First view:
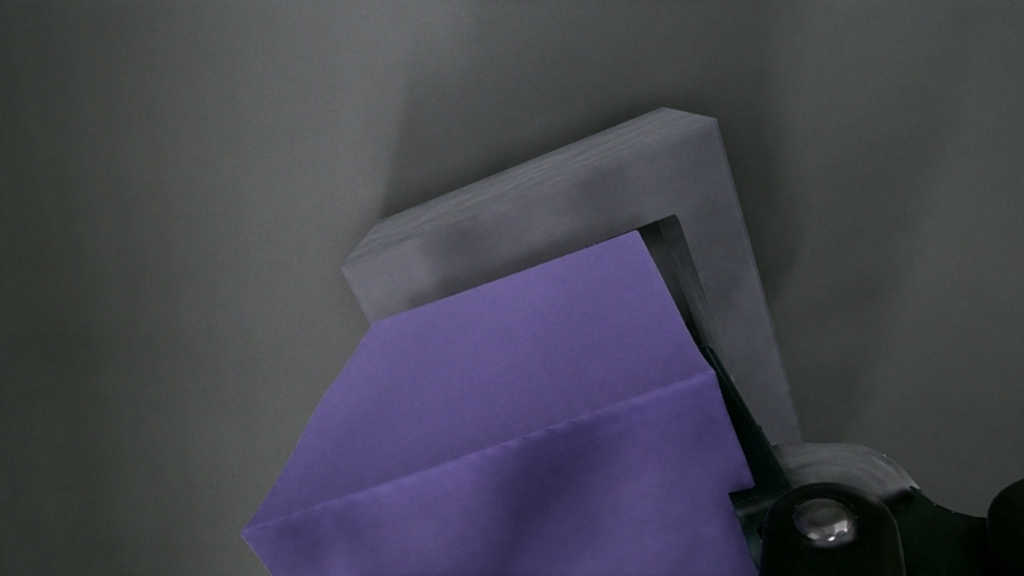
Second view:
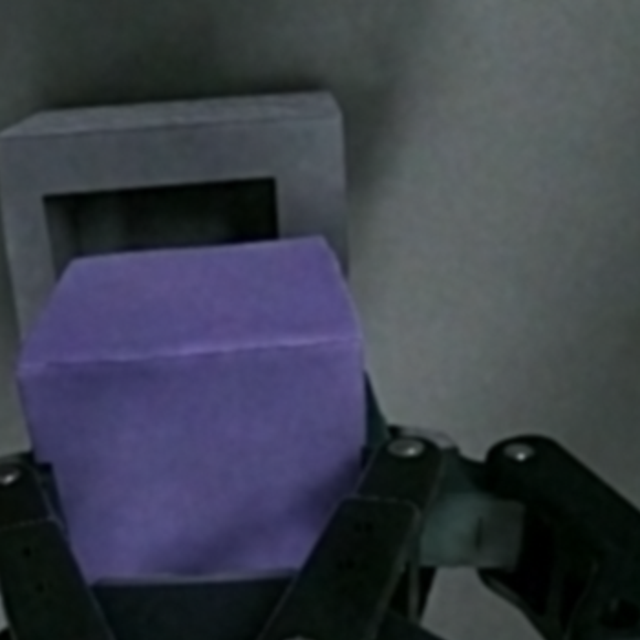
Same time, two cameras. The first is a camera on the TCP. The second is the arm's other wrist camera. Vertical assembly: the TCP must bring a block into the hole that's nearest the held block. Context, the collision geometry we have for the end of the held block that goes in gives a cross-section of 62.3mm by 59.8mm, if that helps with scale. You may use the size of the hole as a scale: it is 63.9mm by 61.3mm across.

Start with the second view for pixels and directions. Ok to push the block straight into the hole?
No. Swing the block's tail end 5 degrees left, pivoting on its leading end. Move the block 1.37 cm left and 0.42 cm to the near side. Then push it straight in.
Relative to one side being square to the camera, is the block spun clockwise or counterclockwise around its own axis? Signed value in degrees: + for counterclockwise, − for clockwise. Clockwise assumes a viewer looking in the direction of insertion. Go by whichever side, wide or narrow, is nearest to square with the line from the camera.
5
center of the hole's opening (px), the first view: x=596, y=362
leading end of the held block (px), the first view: x=549, y=393
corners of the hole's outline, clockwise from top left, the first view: x=438, y=303, x=683, y=210, x=746, y=417, x=526, y=492
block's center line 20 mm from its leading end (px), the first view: x=549, y=445
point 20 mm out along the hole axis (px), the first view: x=609, y=401
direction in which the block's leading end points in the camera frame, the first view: [0.07, -0.34, 0.94]
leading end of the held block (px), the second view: x=206, y=353
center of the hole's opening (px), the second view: x=168, y=293
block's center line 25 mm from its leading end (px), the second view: x=206, y=401
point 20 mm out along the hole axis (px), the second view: x=158, y=321
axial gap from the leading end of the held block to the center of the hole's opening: 2.24 cm
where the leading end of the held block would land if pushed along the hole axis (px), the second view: x=212, y=319
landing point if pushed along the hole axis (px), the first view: x=543, y=350
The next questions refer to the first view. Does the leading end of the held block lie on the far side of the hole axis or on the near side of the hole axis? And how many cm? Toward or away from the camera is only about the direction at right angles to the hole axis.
0.69 cm to the near side
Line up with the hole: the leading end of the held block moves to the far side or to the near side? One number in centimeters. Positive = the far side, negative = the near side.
0.69
